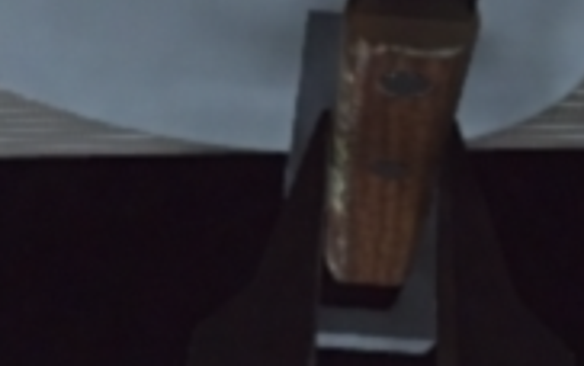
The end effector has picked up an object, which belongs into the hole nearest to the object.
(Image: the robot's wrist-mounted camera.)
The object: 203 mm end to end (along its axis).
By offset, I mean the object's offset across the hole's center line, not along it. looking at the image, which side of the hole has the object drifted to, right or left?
right
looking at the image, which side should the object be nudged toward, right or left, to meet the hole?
left
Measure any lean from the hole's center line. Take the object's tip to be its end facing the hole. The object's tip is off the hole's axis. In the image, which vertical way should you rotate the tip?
Up
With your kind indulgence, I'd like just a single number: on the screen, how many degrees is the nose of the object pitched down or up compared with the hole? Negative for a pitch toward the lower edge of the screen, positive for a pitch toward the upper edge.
-6°
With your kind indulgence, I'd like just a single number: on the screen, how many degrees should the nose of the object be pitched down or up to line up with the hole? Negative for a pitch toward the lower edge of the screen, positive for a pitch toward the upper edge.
+6°
